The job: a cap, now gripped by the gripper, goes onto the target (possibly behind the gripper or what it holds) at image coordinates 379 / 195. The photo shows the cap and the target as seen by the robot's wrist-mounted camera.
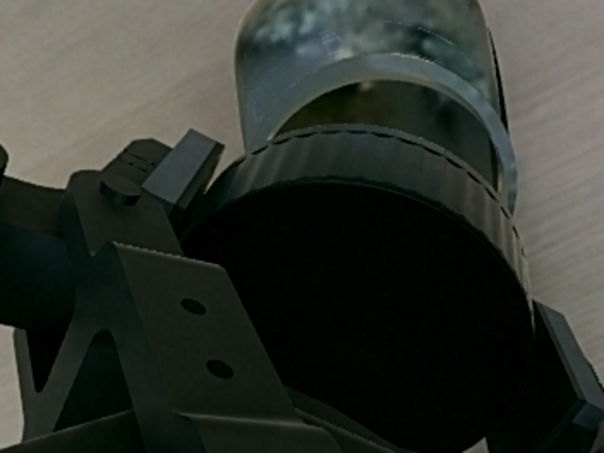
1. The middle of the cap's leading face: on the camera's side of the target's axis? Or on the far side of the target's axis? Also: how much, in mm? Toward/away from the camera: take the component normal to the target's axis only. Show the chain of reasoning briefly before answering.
Leading end at [352, 284], target at [379, 195]
Gap along the axis ≈ 36.3 mm
Pushed straight on, it lands at [351, 213]
Its miss has a component of 15.7 px away from the camera
Scale that way ≈ 4.12 px/mm
Offset = 15.7 / 4.12 = 3.8 mm
So: far side, 3.8 mm
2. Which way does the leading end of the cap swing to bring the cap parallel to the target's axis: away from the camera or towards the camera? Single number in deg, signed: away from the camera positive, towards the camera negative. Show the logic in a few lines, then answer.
If it were straight, the cap would be seen about 27° from end-on
It's seen about 34° from end-on
Its rear end leans 34 - 27 = 7° away from the camera, so its leading end points towards the camera
So: 7
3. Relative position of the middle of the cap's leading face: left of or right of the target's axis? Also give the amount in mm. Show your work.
Leading end at [352, 284], target at [379, 195]
Gap along the axis ≈ 36.3 mm
Pushed straight on, it lands at [351, 213]
Its miss has a component of 29.5 px left
Scale that way ≈ 4.38 px/mm
Offset = 29.5 / 4.38 = 6.7 mm
So: left, 6.7 mm
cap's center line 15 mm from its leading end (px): [344, 333]
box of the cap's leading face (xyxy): [185, 123, 526, 410]
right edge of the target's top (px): [518, 185]
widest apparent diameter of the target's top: 277 px
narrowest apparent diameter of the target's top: 260 px
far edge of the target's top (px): [386, 315]
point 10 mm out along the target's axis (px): [381, 211]
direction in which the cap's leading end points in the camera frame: [0.10, -0.57, 0.82]
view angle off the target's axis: 20°
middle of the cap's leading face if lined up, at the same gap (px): [387, 264]
